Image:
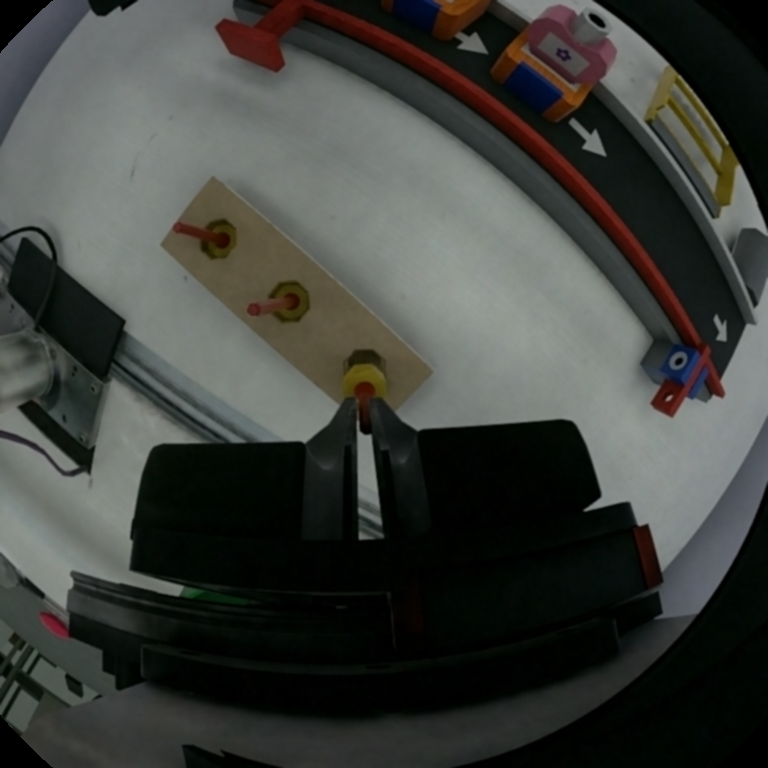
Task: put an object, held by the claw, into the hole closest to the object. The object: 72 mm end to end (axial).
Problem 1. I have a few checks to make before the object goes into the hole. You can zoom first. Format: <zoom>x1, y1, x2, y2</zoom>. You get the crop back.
<zoom>310, 330, 410, 430</zoom>
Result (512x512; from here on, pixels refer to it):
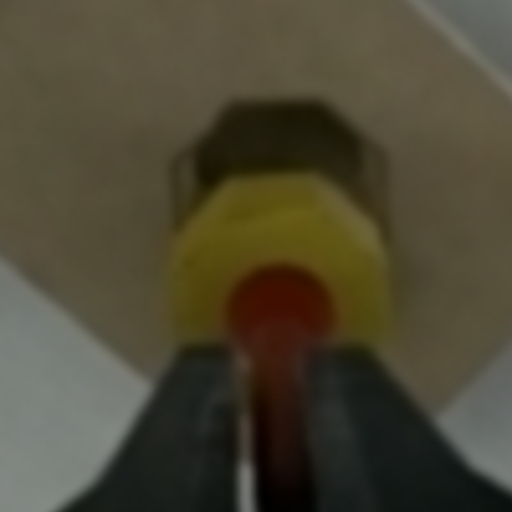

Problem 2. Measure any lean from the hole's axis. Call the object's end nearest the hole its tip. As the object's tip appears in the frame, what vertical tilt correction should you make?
Tip tilted down

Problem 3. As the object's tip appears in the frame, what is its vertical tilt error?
Tip tilted up

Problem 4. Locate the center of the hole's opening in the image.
(281, 202)

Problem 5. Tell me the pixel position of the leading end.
(275, 221)

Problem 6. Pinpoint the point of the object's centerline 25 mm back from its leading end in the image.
(279, 298)

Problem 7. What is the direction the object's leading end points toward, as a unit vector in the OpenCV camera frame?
[-0.07, -0.33, 0.94]

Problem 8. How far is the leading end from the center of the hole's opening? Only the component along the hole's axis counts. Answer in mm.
Unclear when looking along the axis: roughly 1 to 23 mm. A side view would settle it.

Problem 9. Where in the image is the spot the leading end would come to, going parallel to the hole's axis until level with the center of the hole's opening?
(274, 196)

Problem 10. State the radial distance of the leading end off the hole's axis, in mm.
1
